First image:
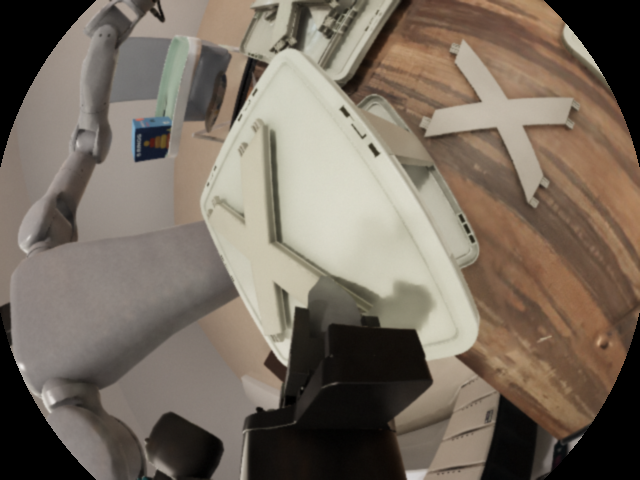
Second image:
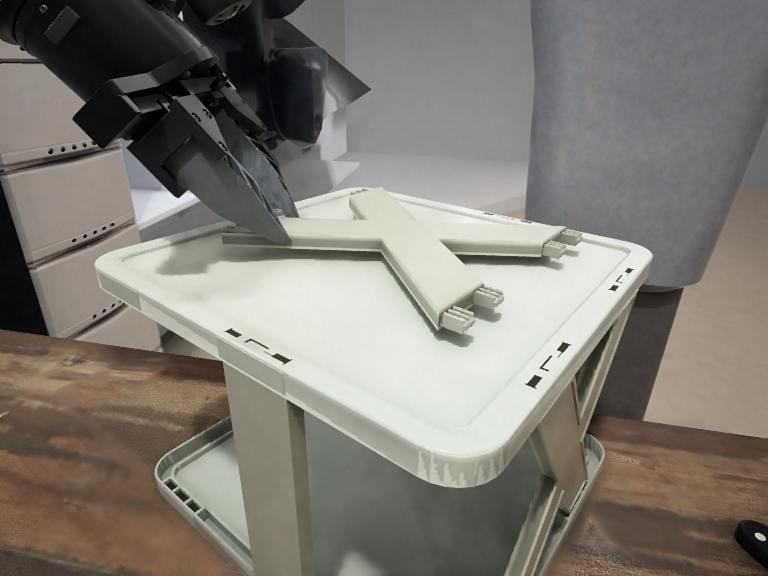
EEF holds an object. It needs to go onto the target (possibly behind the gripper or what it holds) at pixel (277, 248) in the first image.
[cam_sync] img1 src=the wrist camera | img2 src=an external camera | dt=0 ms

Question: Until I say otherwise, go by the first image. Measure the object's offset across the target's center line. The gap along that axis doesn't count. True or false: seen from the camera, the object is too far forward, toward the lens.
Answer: False
